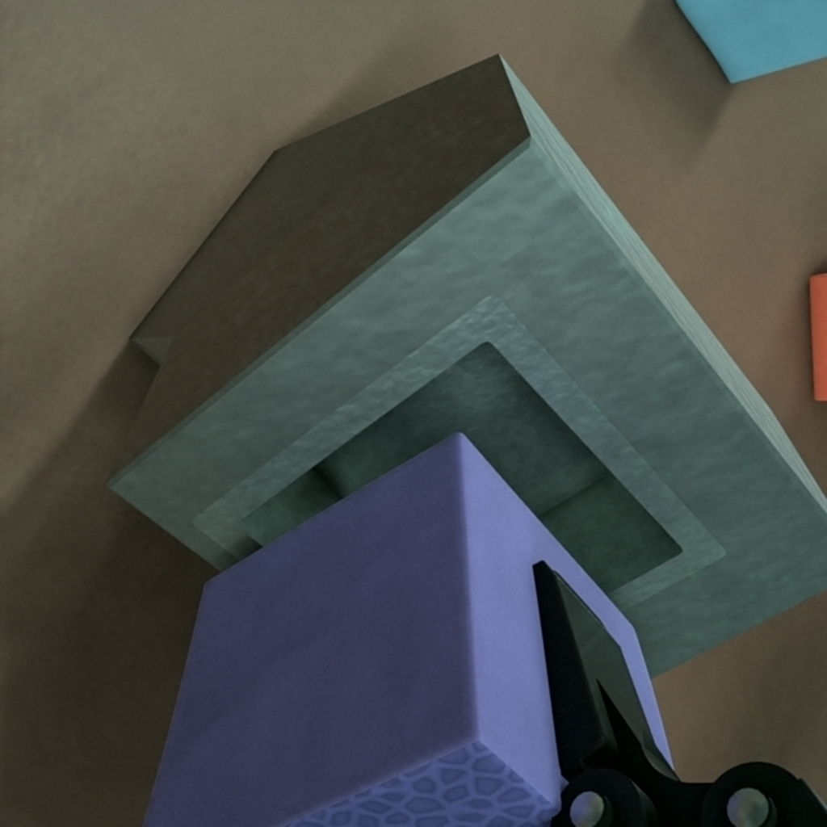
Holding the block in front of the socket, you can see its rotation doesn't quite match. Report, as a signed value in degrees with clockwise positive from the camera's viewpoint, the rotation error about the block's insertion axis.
+4 degrees

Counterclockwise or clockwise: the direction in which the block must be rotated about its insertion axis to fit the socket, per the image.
counterclockwise

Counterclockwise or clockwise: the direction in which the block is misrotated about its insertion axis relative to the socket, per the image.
clockwise

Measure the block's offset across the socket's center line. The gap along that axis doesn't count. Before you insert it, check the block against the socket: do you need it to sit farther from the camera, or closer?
Closer

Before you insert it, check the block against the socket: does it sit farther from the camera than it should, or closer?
Farther

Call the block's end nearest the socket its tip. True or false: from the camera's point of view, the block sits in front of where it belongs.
False

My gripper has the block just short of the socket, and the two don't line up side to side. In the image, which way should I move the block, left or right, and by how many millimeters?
Right, 8.0 mm

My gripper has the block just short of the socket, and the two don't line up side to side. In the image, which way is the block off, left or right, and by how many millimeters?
Left, 8.0 mm
